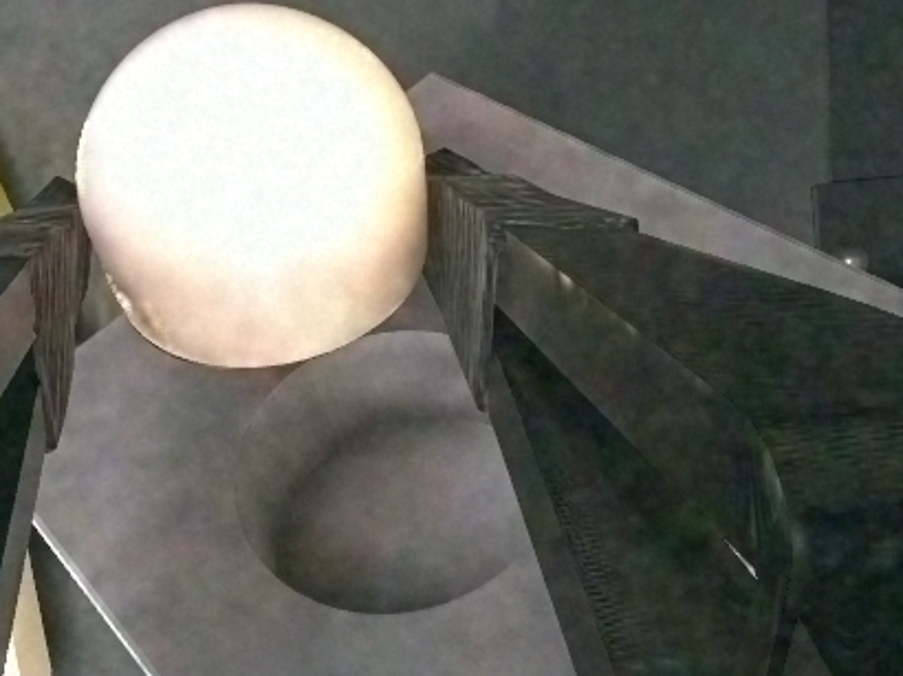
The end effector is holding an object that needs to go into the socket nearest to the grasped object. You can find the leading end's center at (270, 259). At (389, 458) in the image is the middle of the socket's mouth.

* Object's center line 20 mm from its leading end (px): (238, 122)
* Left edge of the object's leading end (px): (119, 303)
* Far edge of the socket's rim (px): (341, 343)
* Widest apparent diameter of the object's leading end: 314 px
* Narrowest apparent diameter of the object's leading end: 205 px
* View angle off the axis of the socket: 37 deg
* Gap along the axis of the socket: 29 mm
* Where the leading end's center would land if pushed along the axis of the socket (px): (333, 411)
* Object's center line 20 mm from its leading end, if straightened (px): (217, 134)

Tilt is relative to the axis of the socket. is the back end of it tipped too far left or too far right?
right

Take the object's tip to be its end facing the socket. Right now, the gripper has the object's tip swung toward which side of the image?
Left

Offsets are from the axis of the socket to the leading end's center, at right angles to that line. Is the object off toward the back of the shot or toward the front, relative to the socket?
Toward the back

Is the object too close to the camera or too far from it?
Too far

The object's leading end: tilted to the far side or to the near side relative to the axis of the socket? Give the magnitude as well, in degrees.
2 deg to the near side

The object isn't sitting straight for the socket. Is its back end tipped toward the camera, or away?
Away

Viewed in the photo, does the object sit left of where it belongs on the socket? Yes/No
Yes
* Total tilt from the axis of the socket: 8 deg
